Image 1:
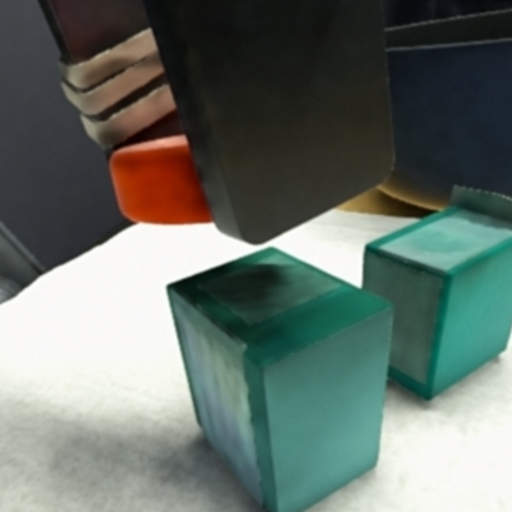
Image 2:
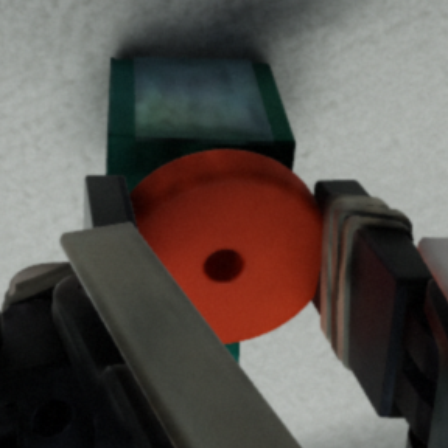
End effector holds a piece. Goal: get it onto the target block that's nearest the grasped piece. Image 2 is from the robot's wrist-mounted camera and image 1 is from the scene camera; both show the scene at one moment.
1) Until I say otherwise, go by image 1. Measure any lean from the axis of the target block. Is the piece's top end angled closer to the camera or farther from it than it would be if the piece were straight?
It's angled farther from the camera.

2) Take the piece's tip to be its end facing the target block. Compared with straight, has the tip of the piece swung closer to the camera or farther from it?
closer

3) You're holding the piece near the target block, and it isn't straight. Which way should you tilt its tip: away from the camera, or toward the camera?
away

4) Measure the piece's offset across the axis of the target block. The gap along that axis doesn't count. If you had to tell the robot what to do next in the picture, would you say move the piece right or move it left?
I'd say move it right.

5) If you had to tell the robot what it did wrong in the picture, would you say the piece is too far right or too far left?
I'd say it's too far left.

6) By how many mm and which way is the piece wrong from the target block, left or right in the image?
3.0 mm left
